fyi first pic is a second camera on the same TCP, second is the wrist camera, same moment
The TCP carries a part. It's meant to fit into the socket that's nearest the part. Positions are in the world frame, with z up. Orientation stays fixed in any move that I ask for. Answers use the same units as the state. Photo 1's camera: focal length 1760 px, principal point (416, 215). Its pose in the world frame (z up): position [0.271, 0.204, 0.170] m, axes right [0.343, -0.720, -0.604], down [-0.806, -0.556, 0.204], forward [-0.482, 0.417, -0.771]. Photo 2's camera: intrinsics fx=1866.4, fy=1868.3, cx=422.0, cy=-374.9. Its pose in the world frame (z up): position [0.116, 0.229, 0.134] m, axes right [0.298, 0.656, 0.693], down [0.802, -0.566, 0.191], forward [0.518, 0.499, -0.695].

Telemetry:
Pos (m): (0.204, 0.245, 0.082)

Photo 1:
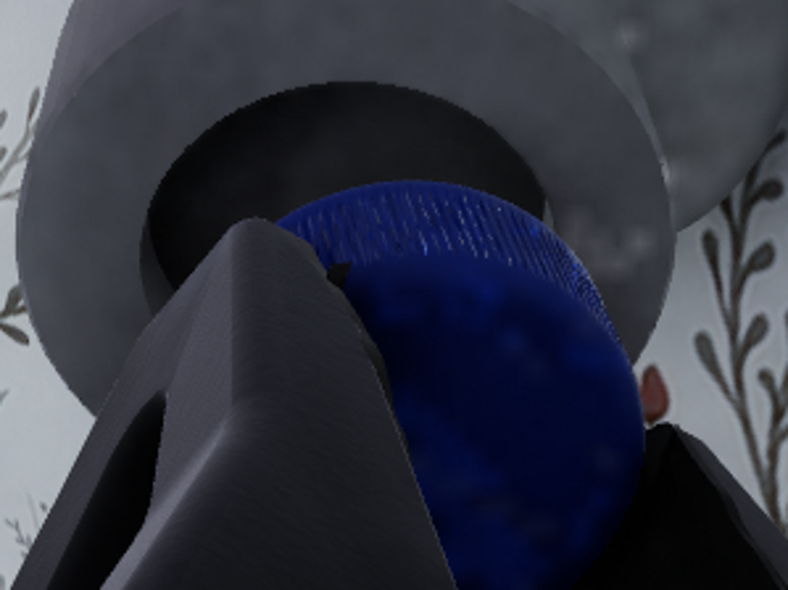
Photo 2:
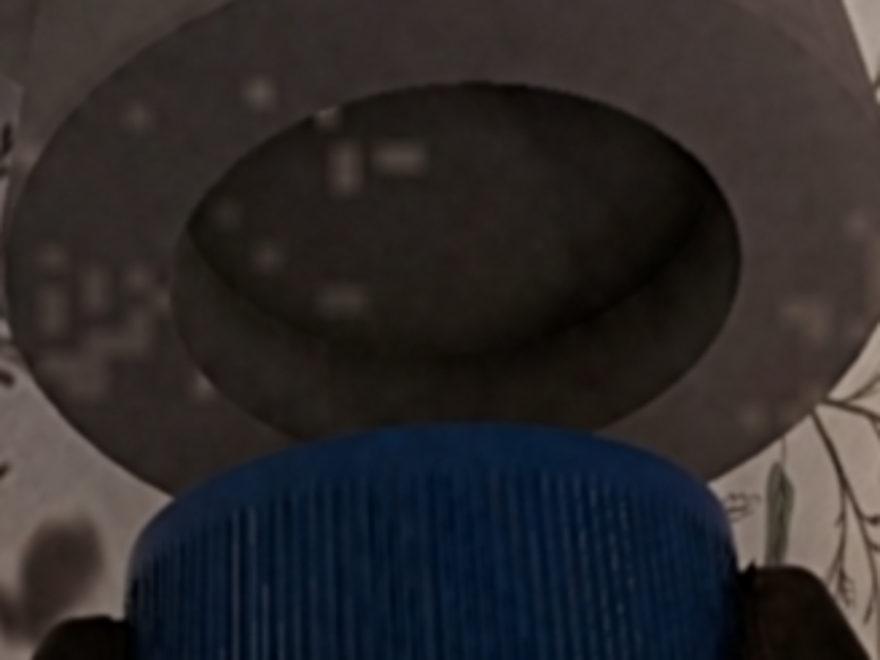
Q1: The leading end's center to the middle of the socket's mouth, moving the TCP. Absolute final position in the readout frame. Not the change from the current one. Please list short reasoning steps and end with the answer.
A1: Now at (0.204, 0.245, 0.082)
Move by (-0.001, 0.012, -0.009)
x: 0.204 - 0.001 = 0.203
y: 0.245 + 0.012 = 0.257
z: 0.082 - 0.009 = 0.073
=> (0.203, 0.257, 0.073)

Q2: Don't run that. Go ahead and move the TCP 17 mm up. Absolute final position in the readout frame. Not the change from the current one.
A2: (0.204, 0.245, 0.099)
